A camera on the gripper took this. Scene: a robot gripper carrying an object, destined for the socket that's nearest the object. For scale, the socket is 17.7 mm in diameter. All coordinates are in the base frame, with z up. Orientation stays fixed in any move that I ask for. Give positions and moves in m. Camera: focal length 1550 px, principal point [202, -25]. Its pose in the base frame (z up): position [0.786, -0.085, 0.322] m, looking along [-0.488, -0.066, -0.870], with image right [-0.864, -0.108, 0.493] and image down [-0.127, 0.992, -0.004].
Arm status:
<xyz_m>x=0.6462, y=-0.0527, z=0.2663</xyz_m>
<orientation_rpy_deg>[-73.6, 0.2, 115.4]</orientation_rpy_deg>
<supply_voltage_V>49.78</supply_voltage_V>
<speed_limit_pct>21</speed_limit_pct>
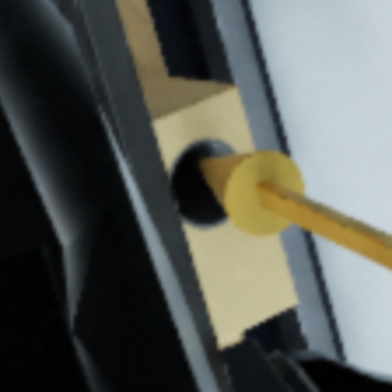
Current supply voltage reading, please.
49.78 V

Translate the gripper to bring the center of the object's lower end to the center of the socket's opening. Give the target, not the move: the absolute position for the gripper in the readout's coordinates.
x=0.6432, y=-0.0485, z=0.2639

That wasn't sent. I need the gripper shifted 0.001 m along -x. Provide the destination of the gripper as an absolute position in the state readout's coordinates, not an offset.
x=0.6452, y=-0.0527, z=0.2663
